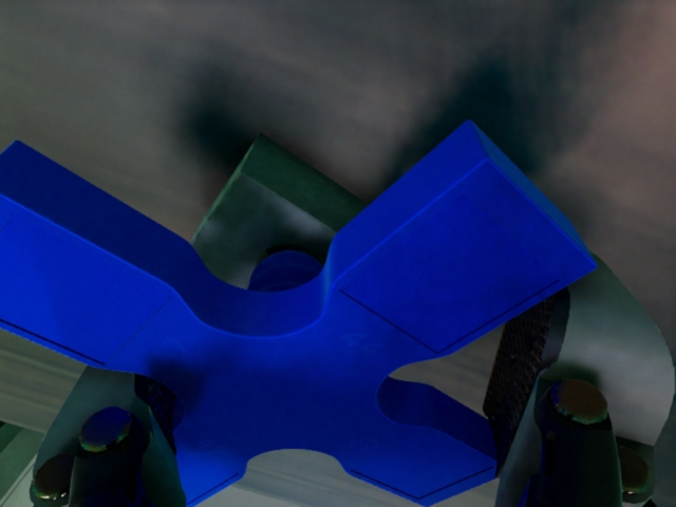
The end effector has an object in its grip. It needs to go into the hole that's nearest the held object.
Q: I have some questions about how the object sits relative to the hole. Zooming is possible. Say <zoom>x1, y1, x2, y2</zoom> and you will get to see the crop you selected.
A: <zoom>180, 170, 490, 480</zoom>
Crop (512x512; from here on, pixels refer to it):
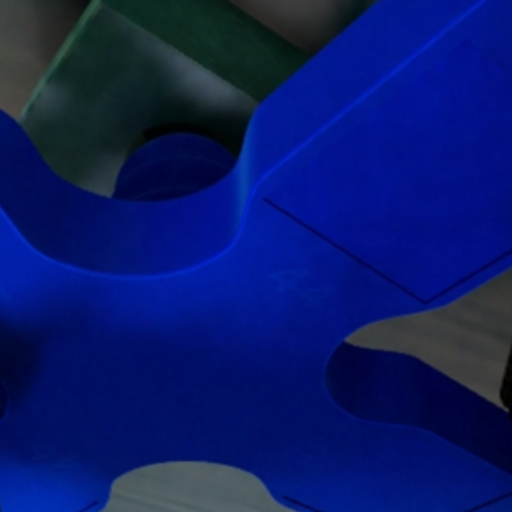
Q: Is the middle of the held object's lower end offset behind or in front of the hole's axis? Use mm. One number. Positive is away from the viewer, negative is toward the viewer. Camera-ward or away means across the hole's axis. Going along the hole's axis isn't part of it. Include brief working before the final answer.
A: Leading end at (186, 168), hole at (187, 173)
Gap along the axis ≈ 4.4 mm
Pushed straight in, it lands at (190, 151)
Its miss has a component of 21.7 px toward the viewer
Scale that way ≈ 4.21 px/mm
Offset = 21.7 / 4.21 = 5.2 mm
=> -5.2
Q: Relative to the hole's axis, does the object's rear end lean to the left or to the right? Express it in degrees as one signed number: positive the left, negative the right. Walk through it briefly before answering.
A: Leading end at (186, 168)
30 mm back along its center line: (172, 316)
If it were straight, that would be at (145, 315)
The difference has a component of 26.2 px to the right
At about 7.25 px/mm, that's 26.2 / 7.25 = 3.6 mm
Its rear end leans asin(3.6 / 30) = 7° that way, so its leading end points to the left
=> -7
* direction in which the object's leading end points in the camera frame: [-0.01, -0.65, 0.76]
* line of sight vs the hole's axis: 44°
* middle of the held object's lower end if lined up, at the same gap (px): (183, 190)
